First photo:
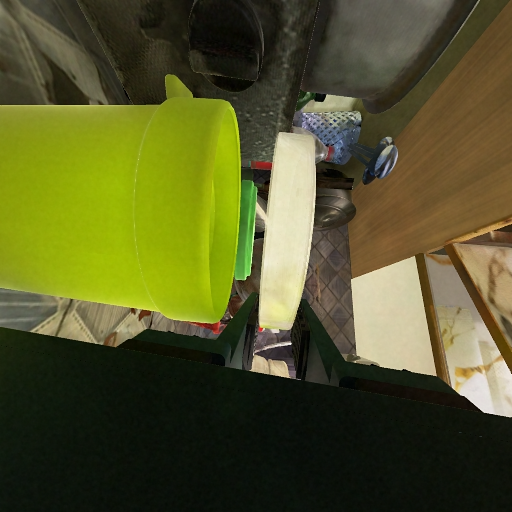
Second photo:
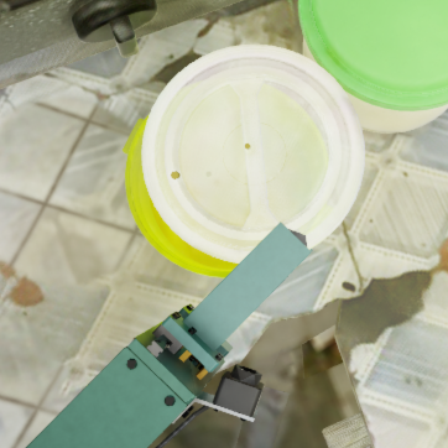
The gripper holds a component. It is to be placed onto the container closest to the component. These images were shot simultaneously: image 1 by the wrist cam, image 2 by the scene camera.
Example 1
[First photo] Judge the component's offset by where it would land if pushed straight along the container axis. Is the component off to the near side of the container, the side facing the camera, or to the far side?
far
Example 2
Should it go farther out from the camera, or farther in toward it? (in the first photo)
Farther in toward the camera, 17 mm.
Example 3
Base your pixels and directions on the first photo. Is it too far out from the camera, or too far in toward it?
Too far out from the camera, 17 mm.
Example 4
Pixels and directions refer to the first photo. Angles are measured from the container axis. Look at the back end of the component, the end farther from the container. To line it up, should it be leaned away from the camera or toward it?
Away
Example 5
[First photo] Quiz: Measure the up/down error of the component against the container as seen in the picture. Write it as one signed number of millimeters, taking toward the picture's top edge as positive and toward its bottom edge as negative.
-6 mm
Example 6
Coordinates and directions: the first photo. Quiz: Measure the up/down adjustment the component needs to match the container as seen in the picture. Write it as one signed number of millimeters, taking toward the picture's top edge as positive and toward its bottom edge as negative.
+6 mm
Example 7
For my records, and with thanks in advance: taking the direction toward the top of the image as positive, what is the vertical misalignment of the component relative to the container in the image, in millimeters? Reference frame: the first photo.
-6 mm
